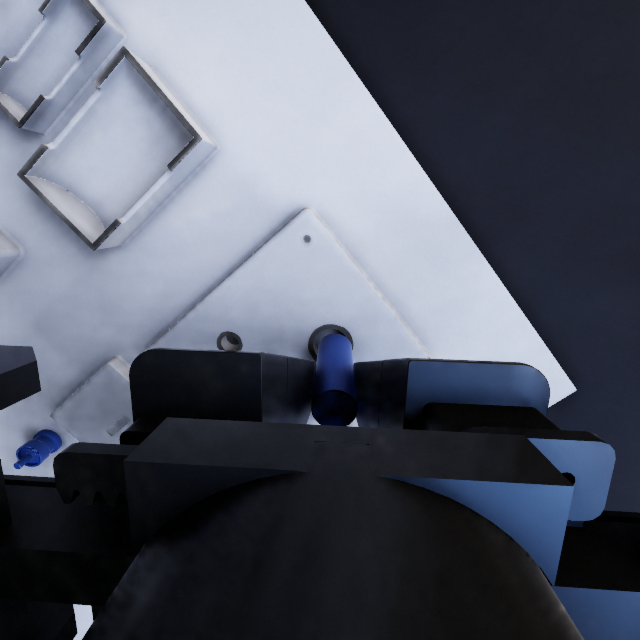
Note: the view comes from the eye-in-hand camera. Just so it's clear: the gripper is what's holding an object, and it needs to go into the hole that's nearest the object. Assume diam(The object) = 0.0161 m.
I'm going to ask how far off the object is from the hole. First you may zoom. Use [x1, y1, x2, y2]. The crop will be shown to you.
[260, 290, 390, 420]
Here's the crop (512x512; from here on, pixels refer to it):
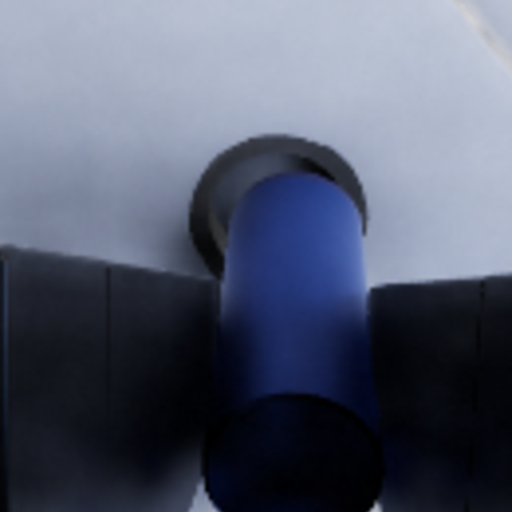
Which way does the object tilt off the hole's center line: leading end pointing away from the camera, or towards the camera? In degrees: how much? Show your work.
If it were straight, the object would be seen about 23° from end-on
It's seen about 25° from end-on
Its back end leans 25 - 23 = 2° away from the camera, so its leading end points towards the camera
Answer: Towards, 2°
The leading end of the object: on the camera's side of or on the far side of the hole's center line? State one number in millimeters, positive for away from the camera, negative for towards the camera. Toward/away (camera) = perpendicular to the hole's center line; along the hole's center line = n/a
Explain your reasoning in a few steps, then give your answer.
Leading end at (295, 231), hole at (278, 218)
Gap along the axis ≈ 2.6 mm
Pushed straight in, it lands at (295, 222)
Its miss has a component of 4.6 px away from the camera
Scale that way ≈ 7.58 px/mm
Offset = 4.6 / 7.58 = 0.6 mm
Answer: 0.6
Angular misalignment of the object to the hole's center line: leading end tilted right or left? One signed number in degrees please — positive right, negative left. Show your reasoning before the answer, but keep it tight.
Leading end at (295, 231)
30 mm back along its center line: (294, 359)
If it were straight, that would be at (299, 346)
The difference has a component of 4.9 px left
At about 9.98 px/mm, that's 4.9 / 9.98 = 0.5 mm
Its back end leans asin(0.5 / 30) = 1° that way, so its leading end points right
Answer: 1
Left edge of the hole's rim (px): (208, 219)
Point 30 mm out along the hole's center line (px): (278, 329)
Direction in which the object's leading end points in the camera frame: [0.04, -0.35, 0.93]
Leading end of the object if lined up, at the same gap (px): (278, 226)
